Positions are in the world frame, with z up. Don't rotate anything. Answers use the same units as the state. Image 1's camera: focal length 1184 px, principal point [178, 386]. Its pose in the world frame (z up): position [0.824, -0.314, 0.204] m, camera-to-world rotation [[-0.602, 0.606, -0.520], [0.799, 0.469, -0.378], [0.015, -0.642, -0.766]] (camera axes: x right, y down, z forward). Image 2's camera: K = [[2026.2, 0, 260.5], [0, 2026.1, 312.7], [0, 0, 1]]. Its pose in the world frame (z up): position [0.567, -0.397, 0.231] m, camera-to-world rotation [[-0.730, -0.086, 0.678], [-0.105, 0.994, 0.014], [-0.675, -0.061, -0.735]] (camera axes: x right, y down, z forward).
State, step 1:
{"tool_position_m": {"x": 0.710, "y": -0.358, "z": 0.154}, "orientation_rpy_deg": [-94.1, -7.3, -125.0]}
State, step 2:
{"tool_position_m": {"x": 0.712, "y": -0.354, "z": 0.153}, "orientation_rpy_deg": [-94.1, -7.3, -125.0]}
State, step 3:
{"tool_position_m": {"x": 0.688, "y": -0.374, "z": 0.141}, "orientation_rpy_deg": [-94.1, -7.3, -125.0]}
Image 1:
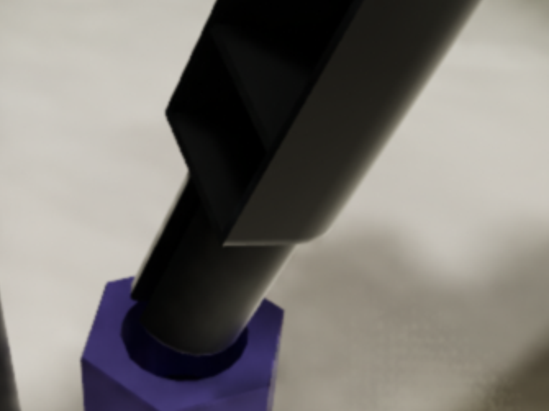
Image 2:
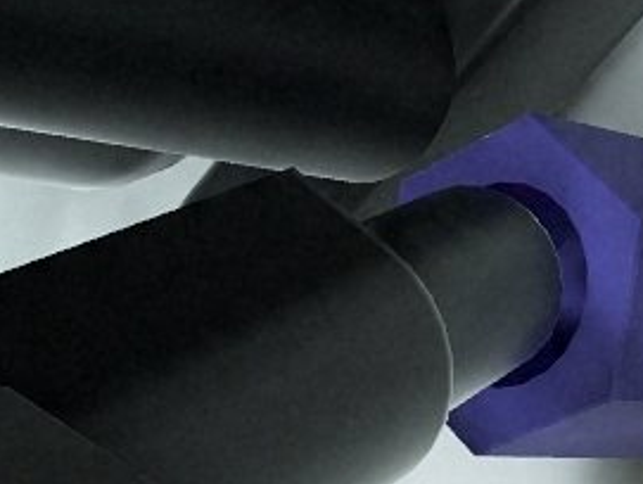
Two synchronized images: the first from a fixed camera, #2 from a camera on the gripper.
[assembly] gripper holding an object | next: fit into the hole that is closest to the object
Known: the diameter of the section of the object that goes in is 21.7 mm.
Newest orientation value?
[-94.1, -7.3, -125.0]

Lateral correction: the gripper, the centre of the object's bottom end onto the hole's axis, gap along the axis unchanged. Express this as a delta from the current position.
{"x": 0.001, "y": 0.000, "z": 0.000}
